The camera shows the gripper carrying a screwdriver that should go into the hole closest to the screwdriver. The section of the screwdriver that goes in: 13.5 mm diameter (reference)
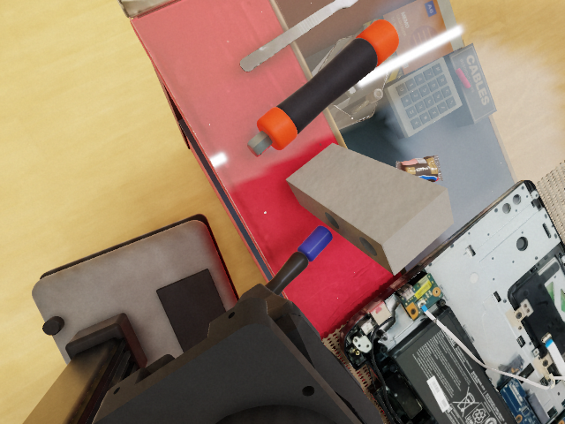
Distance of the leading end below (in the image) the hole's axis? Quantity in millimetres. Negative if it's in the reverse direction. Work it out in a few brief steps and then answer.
Leading end at (325, 231), hole at (332, 220)
Gap along the axis ≈ 7.4 mm
Pushed straight in, it lands at (334, 224)
Its miss has a component of 4.7 px toward the bottom of the picture
Scale that way ≈ 1.48 px/mm
Offset = 4.7 / 1.48 = 3.2 mm
Final answer: 3.2
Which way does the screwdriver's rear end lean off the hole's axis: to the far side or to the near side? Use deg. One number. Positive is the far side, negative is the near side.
-13
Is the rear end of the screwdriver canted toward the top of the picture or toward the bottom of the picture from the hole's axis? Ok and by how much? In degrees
Down, 7°
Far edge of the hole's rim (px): (330, 222)
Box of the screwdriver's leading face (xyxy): [318, 224, 333, 238]
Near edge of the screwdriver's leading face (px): (329, 228)
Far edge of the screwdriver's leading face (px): (322, 234)
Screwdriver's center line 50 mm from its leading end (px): (277, 285)
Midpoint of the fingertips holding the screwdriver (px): (259, 297)
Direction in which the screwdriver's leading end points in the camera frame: [0.66, -0.65, 0.38]
